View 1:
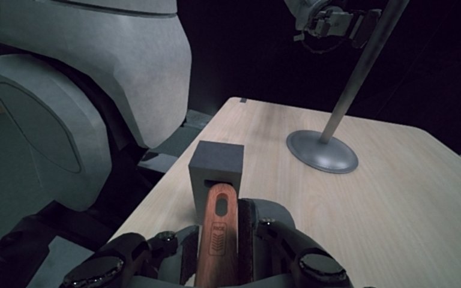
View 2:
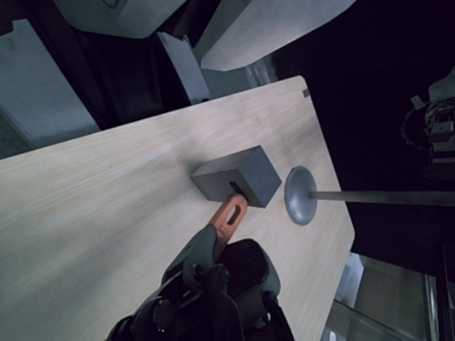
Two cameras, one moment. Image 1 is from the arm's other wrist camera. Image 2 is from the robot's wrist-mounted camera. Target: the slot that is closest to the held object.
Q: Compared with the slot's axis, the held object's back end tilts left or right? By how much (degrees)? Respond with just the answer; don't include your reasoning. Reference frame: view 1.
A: right, 5 degrees
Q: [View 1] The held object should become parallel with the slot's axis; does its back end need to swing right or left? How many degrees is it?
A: left, 5 degrees
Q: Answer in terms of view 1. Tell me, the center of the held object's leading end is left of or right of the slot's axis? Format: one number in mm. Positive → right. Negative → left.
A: 5
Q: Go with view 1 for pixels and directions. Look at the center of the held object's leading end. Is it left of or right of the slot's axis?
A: right
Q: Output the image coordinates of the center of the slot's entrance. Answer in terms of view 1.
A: (218, 185)
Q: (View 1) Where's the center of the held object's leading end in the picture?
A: (223, 185)
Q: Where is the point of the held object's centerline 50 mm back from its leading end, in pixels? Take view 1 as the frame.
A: (218, 249)
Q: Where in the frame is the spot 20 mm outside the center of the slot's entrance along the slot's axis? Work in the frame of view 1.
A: (214, 204)
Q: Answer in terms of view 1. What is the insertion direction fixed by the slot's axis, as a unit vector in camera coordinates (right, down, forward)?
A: [0.11, -0.61, 0.78]
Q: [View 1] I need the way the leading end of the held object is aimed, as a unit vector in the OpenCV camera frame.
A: [0.02, -0.64, 0.77]
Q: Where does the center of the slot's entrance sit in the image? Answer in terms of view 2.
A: (238, 191)
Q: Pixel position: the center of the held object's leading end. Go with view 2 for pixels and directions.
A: (242, 196)
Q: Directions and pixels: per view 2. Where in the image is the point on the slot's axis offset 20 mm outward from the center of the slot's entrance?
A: (226, 206)
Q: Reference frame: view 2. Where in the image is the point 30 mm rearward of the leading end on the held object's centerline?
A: (224, 222)
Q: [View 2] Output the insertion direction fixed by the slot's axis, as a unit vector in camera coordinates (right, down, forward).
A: [0.61, -0.62, 0.50]
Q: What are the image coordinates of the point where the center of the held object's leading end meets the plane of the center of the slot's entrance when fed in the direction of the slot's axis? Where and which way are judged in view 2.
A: (243, 195)
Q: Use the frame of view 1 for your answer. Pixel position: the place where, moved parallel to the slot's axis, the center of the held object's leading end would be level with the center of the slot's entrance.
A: (223, 183)
